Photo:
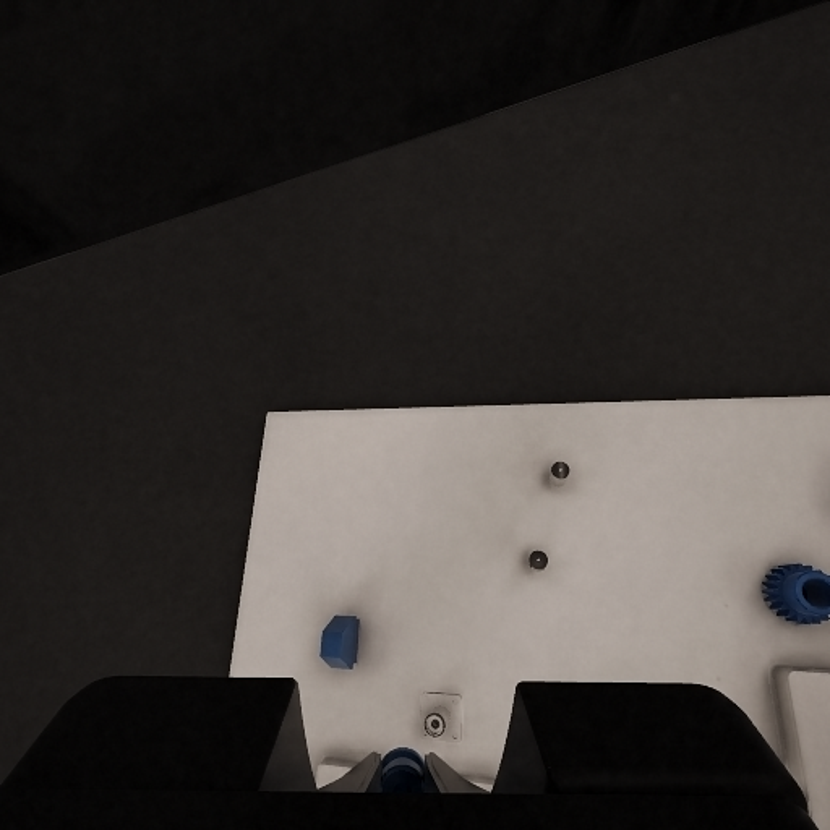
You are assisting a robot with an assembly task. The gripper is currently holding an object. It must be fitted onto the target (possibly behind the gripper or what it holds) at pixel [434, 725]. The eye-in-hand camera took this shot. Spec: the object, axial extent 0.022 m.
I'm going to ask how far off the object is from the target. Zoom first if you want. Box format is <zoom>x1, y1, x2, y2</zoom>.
<zoom>340, 660, 510, 830</zoom>
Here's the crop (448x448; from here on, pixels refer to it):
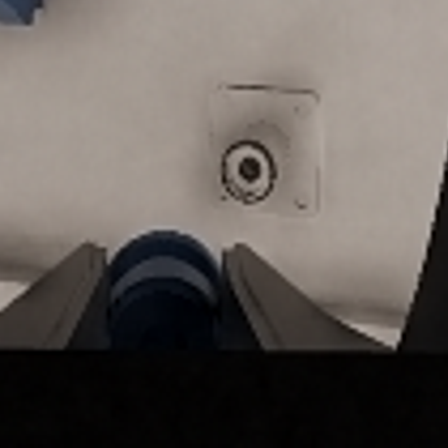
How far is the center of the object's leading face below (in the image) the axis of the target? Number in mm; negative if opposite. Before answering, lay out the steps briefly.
Leading end at [163, 306], target at [247, 172]
Gap along the axis ≈ 63.3 mm
Pushed straight on, it lands at [259, 174]
Its miss has a component of 2.0 px down in the image
Scale that way ≈ 7.62 px/mm
Offset = 2.0 / 7.62 = 0.3 mm
Final answer: 0.3
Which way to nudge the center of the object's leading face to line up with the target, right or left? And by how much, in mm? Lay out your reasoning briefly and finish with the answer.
Leading end at [163, 306], target at [247, 172]
Gap along the axis ≈ 63.3 mm
Pushed straight on, it lands at [259, 174]
Its miss has a component of 11.3 px right
Scale that way ≈ 6.59 px/mm
Offset = 11.3 / 6.59 = 1.7 mm
Final answer: left, 1.7 mm
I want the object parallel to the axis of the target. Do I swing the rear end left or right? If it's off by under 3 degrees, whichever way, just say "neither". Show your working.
Leading end at [163, 306]
10 mm back along its center line: [162, 338]
If it were straight, that would be at [141, 337]
The difference has a component of 20.9 px right
At about 9.71 px/mm, that's 20.9 / 9.71 = 2.2 mm
Its rear end leans asin(2.2 / 10) = 13° that way, so its leading end points left
Final answer: left
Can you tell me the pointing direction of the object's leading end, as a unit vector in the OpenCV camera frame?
[-0.01, 0.34, 0.94]
